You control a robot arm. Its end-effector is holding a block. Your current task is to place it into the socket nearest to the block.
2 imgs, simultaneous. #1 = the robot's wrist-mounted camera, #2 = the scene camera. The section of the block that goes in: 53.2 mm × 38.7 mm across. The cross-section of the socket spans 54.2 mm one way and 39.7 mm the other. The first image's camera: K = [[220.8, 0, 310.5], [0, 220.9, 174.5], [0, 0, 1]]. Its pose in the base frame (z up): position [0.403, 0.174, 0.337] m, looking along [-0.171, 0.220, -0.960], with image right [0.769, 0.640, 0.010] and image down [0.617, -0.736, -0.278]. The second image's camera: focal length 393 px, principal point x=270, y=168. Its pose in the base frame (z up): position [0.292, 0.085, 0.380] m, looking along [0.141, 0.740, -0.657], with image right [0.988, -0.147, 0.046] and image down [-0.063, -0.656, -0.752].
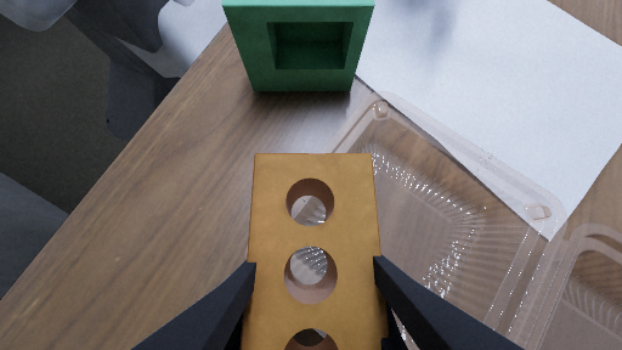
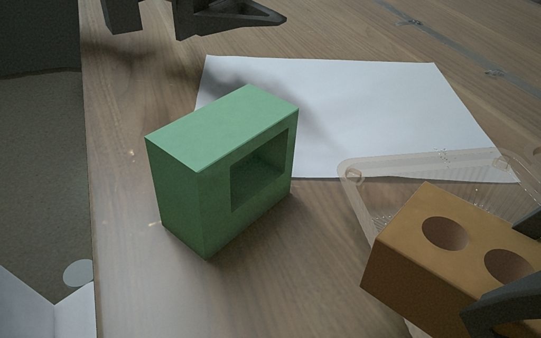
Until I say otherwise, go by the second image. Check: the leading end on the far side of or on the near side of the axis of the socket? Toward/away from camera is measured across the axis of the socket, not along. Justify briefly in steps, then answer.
The second image: leading end at x=392, y=232, socket at x=260, y=169
The first image: leading end at x=312, y=166, socket at x=309, y=48
Let g be the gap along the axis, d the offset away from the second image's camera, and s the offset downward in the second image
s ≈ -8.1 mm
In the second image it looks 74.8 mm out along the axis: 0.87 g + 0.49 d + 0.01 s = 74.8
In the first image it looks -0.2 mm across the axis (right is positive): 0.65 d - 0.76 s = -0.2
Solving: g = 91.6 mm, d = -9.8 mm
Final answer: Near side
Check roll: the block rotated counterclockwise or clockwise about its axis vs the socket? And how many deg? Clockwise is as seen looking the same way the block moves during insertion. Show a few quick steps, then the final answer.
Across its leading end, its midline runs from x=365, y=263 to x=414, y=206
Matched to the socket, that would run from x=365, y=264 to x=415, y=205
So it's rolled about 1° clockwise
Final answer: Clockwise, 1 deg
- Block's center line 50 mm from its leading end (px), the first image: x=313, y=267
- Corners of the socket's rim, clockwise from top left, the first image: x=266, y=22, x=354, y=21, x=344, y=69, x=275, y=69
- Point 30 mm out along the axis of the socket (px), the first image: x=310, y=84
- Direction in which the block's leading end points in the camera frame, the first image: [-0.01, -0.96, 0.29]
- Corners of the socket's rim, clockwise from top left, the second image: x=229, y=166, x=288, y=127, x=284, y=172, x=230, y=213
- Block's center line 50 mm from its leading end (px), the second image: x=491, y=290
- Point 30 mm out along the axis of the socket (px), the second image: x=296, y=192
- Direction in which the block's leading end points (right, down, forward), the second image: [-0.75, -0.45, 0.48]
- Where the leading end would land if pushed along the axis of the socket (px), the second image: x=260, y=155
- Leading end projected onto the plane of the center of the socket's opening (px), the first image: x=309, y=32
